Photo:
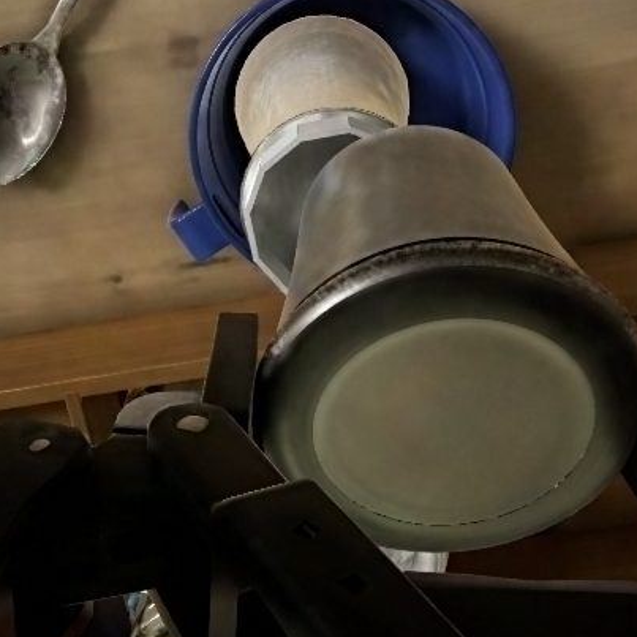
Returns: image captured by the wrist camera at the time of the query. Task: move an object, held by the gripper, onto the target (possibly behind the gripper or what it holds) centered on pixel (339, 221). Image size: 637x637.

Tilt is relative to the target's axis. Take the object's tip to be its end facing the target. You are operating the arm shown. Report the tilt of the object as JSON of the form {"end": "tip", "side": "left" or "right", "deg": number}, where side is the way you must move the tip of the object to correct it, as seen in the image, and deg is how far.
{"end": "tip", "side": "left", "deg": 3}
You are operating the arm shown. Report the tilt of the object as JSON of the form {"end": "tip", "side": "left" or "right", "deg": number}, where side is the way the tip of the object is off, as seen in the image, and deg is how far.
{"end": "tip", "side": "right", "deg": 3}
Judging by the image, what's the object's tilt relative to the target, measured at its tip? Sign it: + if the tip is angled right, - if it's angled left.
3°
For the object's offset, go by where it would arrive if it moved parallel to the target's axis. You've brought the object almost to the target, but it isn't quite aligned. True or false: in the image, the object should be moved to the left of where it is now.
True
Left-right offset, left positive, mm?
-15.0 mm
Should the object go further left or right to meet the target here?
left
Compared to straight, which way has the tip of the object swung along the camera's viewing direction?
Toward the camera
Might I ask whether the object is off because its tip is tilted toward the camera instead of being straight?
Yes
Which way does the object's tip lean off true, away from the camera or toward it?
Toward
